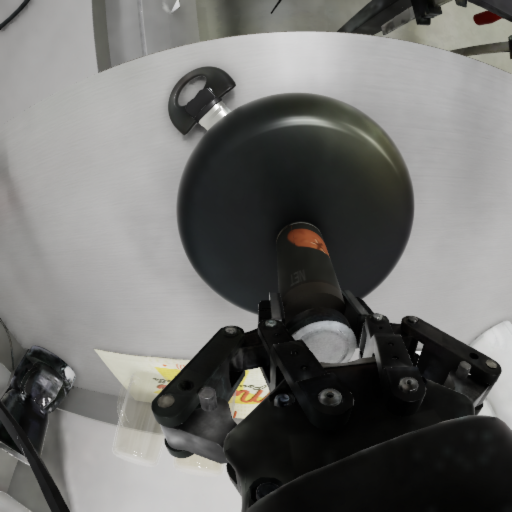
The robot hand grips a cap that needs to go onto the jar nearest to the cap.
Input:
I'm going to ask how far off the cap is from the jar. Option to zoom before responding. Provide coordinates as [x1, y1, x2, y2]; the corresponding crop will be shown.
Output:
[240, 270, 370, 400]
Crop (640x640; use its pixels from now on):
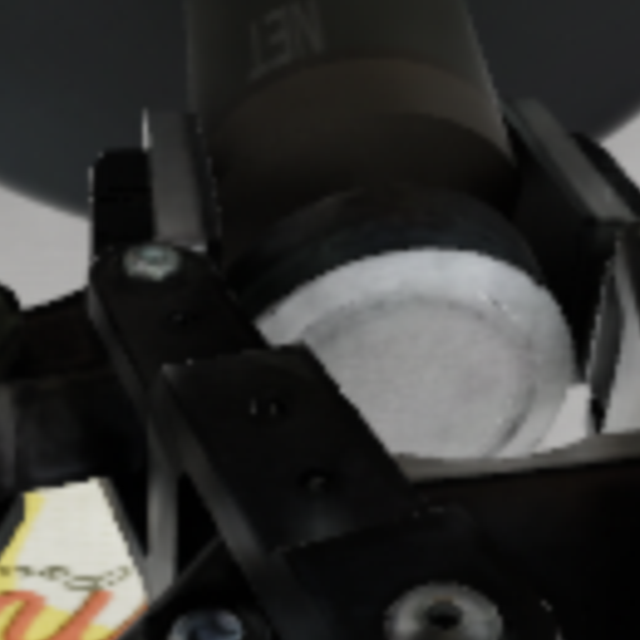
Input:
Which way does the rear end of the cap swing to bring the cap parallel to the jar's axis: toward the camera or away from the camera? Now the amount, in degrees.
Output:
Away, 10°
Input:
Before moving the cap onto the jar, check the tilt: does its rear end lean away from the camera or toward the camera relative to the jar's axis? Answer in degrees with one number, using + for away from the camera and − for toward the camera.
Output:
-10
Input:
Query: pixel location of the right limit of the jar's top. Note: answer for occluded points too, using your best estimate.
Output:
(528, 203)
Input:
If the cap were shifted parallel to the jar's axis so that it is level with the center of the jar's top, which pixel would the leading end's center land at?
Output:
(360, 257)
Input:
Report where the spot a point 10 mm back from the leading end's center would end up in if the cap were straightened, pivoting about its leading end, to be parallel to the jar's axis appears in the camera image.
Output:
(384, 399)
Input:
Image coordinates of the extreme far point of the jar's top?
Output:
(381, 339)
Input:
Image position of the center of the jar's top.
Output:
(363, 238)
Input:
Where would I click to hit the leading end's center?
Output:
(373, 330)
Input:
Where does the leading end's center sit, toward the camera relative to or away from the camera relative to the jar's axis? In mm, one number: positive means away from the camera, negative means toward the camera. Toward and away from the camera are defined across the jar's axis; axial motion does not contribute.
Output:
3.4
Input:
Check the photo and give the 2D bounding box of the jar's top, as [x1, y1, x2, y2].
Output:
[196, 114, 526, 343]
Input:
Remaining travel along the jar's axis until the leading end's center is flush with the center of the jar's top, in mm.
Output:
11.6 mm
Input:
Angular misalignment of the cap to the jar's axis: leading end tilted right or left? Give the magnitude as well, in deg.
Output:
Left, 5°
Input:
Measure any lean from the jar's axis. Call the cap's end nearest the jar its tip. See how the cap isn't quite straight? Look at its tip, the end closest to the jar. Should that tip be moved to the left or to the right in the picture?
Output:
Right
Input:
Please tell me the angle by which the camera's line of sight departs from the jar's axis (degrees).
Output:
48°
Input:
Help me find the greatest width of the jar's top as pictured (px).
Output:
334 px
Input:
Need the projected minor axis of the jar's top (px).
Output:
225 px
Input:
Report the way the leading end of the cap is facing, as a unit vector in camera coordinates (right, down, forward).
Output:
[-0.01, -0.37, 0.93]
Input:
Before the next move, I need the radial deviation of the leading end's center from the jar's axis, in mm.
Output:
3.5 mm
